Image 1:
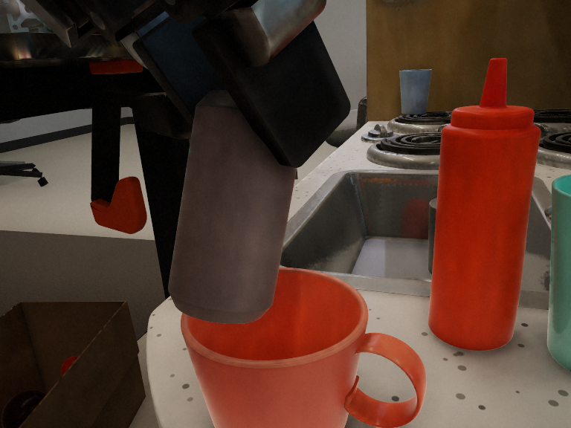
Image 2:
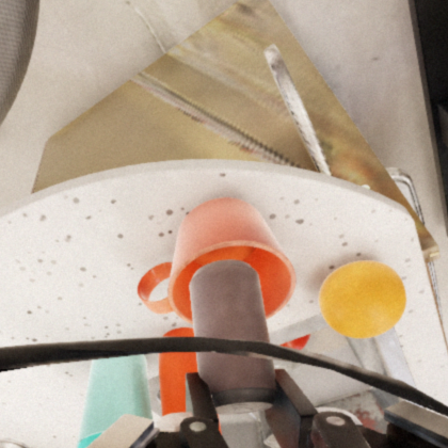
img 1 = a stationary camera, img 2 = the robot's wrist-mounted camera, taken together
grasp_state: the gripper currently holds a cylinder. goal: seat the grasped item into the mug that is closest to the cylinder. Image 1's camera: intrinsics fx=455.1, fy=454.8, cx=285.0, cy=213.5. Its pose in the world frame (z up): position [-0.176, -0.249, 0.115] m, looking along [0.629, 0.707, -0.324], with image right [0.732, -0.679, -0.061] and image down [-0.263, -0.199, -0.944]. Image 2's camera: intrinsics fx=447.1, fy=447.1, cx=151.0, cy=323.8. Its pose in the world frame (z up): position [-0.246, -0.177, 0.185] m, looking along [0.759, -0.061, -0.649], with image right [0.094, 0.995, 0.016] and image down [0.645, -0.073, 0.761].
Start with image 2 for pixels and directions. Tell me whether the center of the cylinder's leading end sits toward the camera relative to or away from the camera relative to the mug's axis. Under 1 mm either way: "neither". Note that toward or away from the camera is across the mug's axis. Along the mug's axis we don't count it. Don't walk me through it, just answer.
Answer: Toward
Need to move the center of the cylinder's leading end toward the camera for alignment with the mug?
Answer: No
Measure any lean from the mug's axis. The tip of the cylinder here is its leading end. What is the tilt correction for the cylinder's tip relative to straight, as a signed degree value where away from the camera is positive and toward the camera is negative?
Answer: +18.9°
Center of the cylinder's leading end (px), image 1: [219, 308]
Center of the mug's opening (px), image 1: [274, 307]
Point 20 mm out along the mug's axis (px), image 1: [269, 249]
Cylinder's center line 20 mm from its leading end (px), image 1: [231, 233]
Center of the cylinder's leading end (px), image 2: [222, 273]
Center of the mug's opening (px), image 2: [231, 291]
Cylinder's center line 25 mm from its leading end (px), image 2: [230, 332]
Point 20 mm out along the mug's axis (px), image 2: [237, 324]
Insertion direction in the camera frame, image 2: [-0.02, -0.76, 0.65]
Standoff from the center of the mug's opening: 12.8 mm
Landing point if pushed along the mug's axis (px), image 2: [218, 252]
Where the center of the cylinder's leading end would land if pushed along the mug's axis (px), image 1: [224, 349]
